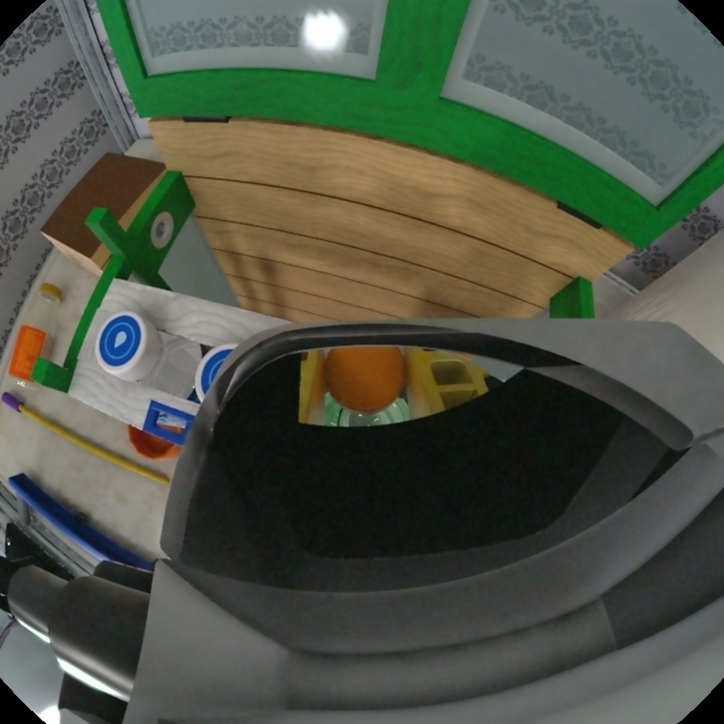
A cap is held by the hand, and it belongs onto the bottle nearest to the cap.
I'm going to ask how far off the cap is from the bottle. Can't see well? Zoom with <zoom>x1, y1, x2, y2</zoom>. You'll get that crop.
<zoom>250, 270, 490, 510</zoom>
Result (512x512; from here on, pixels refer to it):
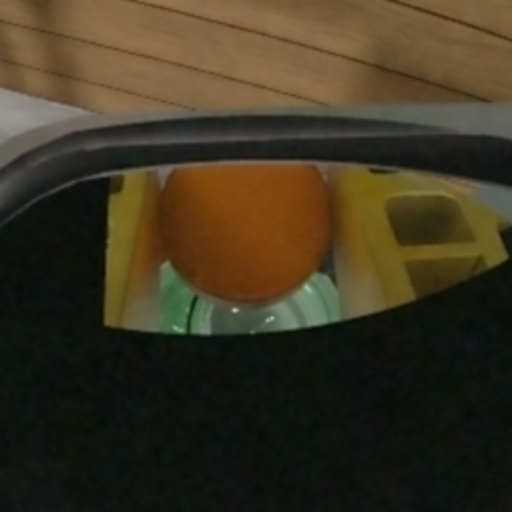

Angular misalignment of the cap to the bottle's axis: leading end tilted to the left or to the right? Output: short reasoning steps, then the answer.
Leading end at [244, 227]
10 mm back along its center line: [245, 216]
If it were straight, that would be at [251, 214]
The difference has a component of 5.9 px to the left
At about 5.91 px/mm, that's 5.9 / 5.91 = 1.0 mm
Its rear end leans asin(1.0 / 10) = 6° that way, so its leading end points to the right
Final answer: right

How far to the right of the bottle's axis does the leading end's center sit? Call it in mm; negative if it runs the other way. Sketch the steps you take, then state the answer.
Leading end at [244, 227], bottle at [269, 323]
Gap along the axis ≈ 3.4 mm
Pushed straight on, it lands at [242, 232]
Its miss has a component of 26.0 px to the left
Scale that way ≈ 5.38 px/mm
Offset = 26.0 / 5.38 = 4.8 mm
Final answer: -4.8

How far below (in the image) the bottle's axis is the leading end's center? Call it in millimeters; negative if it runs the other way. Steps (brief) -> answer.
Leading end at [244, 227], bottle at [269, 323]
Gap along the axis ≈ 3.4 mm
Pushed straight on, it lands at [242, 232]
Its miss has a component of 91.5 px toward the top of the picture
Scale that way ≈ 5.34 px/mm
Offset = 91.5 / 5.34 = 17.1 mm
Final answer: -17.1

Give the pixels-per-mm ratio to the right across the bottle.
5.4

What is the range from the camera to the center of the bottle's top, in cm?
13.0 cm

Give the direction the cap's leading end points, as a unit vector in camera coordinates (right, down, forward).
[0.00, 0.23, 0.97]

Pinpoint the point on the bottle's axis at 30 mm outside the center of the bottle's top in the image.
[299, 303]
